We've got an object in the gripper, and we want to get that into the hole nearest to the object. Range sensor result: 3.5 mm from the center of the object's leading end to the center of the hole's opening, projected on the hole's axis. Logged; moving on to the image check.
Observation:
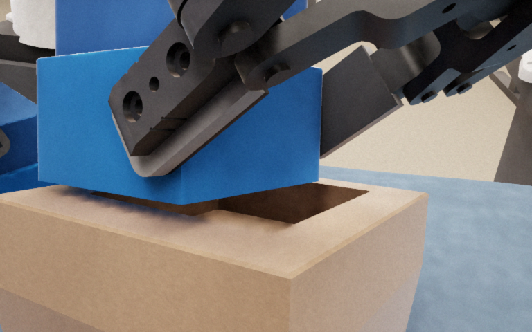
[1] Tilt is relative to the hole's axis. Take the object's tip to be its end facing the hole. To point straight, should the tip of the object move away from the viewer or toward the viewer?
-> away

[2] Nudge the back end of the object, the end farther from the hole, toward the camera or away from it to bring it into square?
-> Toward the camera

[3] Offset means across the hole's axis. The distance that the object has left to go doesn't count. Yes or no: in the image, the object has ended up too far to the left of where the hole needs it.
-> Yes

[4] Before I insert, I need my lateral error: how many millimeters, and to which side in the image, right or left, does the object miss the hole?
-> 17.4 mm, left

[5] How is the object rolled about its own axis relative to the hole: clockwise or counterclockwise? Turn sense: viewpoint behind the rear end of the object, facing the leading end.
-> Clockwise
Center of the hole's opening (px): (238, 192)
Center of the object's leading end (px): (184, 180)
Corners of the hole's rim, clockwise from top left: (86, 193), (218, 168), (371, 191), (273, 233)
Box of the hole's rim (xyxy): [86, 168, 371, 233]
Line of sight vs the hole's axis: 78°
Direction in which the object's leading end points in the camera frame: [-0.02, 1.00, 0.10]
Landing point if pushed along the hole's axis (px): (184, 191)
